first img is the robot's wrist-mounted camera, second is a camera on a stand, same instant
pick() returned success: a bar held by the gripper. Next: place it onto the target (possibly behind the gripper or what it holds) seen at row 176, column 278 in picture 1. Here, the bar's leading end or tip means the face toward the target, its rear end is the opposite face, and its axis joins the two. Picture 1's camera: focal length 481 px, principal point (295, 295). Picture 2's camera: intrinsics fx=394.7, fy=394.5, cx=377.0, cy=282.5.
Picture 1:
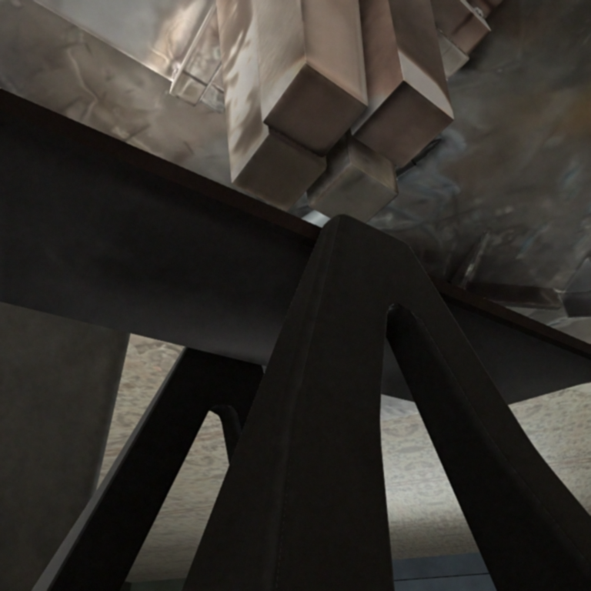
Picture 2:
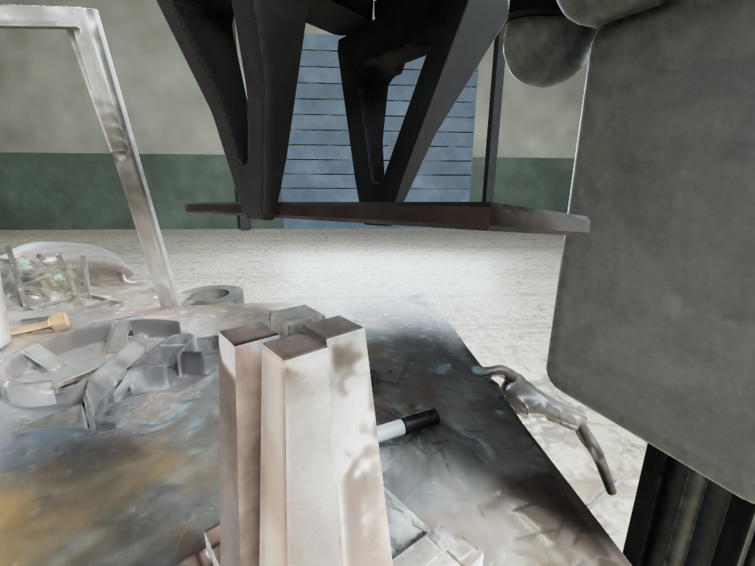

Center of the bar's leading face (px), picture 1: (289, 302)
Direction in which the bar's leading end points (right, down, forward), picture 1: [-0.01, -0.87, 0.50]
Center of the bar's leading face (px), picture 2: (323, 220)
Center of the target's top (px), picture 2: (333, 325)
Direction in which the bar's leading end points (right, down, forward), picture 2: [-0.06, 0.99, 0.15]
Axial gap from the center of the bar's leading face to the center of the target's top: 38 mm
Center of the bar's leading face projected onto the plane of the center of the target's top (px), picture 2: (326, 326)
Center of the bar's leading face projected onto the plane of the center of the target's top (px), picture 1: (286, 170)

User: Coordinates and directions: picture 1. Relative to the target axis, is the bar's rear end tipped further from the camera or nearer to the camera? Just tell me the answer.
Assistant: Further

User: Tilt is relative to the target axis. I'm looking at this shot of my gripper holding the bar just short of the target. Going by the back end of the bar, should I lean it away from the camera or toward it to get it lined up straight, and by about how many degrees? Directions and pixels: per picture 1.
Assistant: Toward the camera, 8°

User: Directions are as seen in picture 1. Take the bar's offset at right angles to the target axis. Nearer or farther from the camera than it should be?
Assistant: nearer

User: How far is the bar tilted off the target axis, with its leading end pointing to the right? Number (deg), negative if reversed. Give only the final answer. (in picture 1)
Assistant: 1

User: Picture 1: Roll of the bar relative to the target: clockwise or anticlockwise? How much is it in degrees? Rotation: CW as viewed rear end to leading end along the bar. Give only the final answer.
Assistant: Anticlockwise, 1°

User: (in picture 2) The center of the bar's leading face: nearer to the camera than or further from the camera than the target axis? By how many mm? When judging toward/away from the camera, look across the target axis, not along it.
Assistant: Nearer, 1 mm
